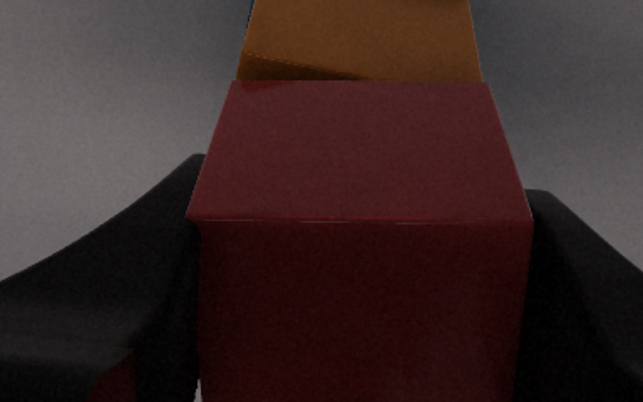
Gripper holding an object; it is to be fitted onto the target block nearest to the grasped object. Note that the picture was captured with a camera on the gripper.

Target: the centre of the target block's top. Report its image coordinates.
(336, 174)
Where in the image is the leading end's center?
(356, 190)
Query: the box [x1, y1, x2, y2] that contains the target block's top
[202, 48, 490, 281]
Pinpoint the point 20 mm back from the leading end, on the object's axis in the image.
(355, 260)
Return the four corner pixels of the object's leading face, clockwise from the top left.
(230, 77), (489, 80), (471, 293), (242, 287)
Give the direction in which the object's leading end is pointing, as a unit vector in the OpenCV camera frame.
[0.07, -0.45, 0.89]
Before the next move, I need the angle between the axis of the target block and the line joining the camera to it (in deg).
37
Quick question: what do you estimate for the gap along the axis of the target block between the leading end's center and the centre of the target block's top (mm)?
5
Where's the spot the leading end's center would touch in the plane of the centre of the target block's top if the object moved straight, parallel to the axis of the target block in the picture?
(356, 173)
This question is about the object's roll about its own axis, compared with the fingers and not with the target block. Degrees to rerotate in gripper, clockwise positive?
+6°
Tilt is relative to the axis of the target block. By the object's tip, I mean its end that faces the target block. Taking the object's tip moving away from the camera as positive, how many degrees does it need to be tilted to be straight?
-8°
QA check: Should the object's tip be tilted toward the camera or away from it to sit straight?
The tip should be tilted 8° toward the camera.
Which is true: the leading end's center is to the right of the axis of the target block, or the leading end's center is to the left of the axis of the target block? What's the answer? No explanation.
right
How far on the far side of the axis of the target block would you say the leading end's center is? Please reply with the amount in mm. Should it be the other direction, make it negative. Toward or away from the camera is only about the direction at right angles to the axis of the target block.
-1
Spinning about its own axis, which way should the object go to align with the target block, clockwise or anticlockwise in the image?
It should go clockwise.
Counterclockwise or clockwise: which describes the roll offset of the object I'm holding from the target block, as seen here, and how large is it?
Counterclockwise, 14°.
